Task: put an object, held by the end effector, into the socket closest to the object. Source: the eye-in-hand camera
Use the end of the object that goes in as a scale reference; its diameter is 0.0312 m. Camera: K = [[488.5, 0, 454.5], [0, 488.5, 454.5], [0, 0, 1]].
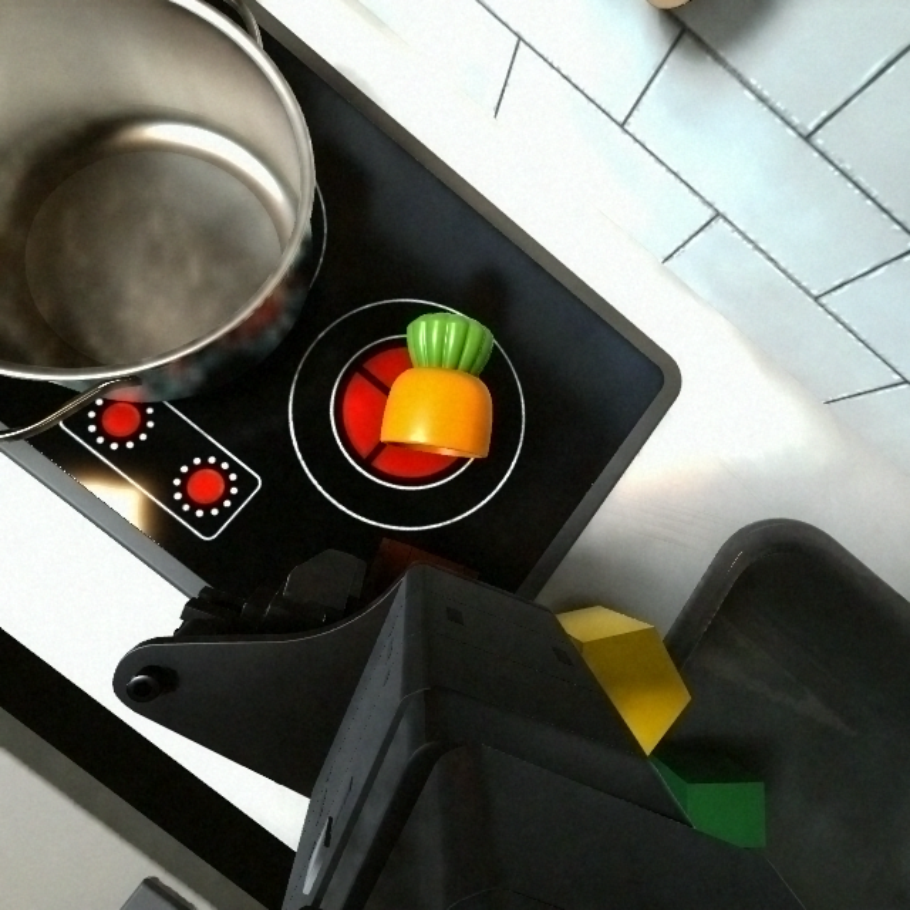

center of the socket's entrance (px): [434, 449]
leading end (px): [432, 554]
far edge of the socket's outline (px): [434, 452]
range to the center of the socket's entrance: 16.9 cm
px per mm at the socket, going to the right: 2.9
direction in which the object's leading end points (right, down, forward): [0.35, -0.91, 0.24]
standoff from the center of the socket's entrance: 33.4 mm
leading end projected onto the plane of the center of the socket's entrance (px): [447, 448]
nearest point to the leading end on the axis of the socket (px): [419, 546]

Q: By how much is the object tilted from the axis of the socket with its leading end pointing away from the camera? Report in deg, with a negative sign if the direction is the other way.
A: 10

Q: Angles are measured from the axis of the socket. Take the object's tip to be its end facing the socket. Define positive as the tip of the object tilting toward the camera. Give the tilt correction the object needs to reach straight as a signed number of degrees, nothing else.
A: 10

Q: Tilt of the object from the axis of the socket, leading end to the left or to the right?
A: right

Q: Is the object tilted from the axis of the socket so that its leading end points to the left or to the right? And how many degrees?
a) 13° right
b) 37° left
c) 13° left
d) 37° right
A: a
